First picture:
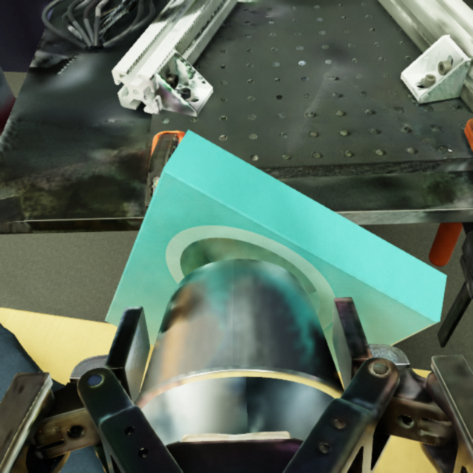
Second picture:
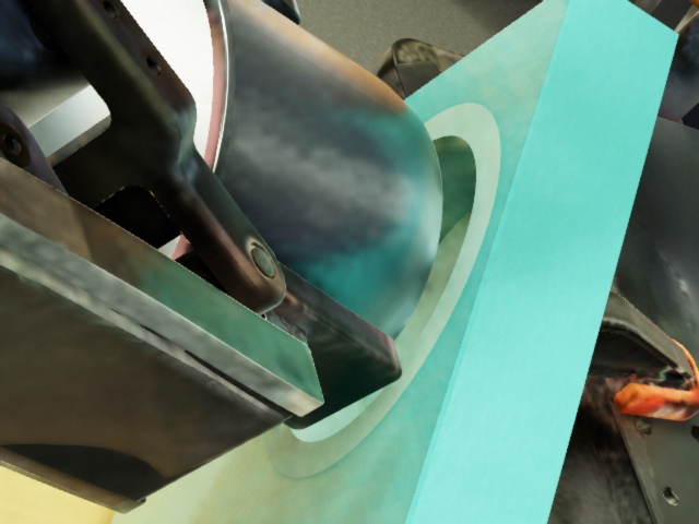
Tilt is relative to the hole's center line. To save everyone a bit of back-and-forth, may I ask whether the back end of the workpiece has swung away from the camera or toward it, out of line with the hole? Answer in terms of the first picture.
Toward
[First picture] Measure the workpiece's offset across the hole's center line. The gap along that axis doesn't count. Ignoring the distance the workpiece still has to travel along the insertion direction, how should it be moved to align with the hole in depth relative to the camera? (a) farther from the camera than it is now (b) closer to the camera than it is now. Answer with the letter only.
a
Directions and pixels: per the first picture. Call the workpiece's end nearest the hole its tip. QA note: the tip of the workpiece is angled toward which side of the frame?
Left
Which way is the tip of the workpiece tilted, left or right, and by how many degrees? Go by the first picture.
Left, 20 degrees
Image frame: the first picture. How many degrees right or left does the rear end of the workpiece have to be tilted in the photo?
20° left.
